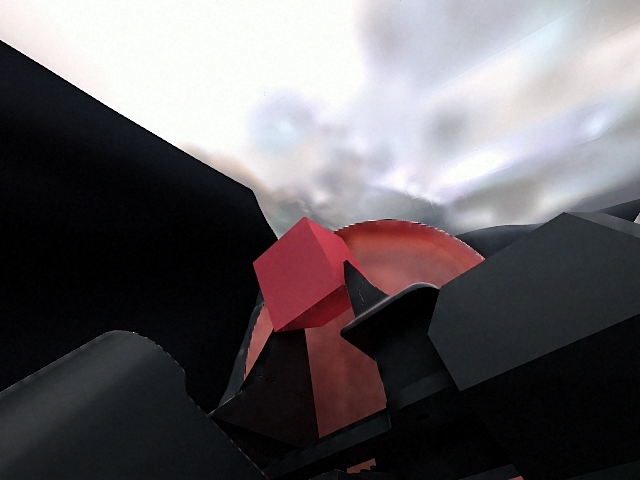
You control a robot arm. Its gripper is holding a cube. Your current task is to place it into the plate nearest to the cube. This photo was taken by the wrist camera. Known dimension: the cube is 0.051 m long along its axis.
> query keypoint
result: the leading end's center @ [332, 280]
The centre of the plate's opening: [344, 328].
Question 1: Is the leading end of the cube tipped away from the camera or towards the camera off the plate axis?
Away
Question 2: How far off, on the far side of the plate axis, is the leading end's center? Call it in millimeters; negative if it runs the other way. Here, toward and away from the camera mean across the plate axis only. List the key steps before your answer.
Leading end at [332, 280], plate at [344, 328]
Gap along the axis ≈ 12.7 mm
Pushed straight in, it lands at [340, 287]
Its miss has a component of 26.5 px away from the camera
Scale that way ≈ 1.1 px/mm
Offset = 26.5 / 1.1 = 24.1 mm
Answer: +24.1
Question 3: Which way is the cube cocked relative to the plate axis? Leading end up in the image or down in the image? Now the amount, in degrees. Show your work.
Leading end at [332, 280]
50 mm back along its center line: [291, 272]
If it were straight, that would be at [291, 246]
The difference has a component of 21.8 px down in the image
At about 1.65 px/mm, that's 21.8 / 1.65 = 13.2 mm
Its back end leans asin(13.2 / 50) = 15° that way, so its leading end points up in the image
Answer: Up, 15°
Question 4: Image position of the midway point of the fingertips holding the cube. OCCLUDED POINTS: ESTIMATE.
[318, 289]
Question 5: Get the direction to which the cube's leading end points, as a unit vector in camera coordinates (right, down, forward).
[0.53, 0.25, 0.81]
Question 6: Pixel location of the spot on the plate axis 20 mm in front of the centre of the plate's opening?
[330, 318]
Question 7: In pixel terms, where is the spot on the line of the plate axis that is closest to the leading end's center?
[335, 322]
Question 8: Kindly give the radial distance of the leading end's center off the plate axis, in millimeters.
32.8 mm
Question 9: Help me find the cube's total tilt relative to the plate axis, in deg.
21°
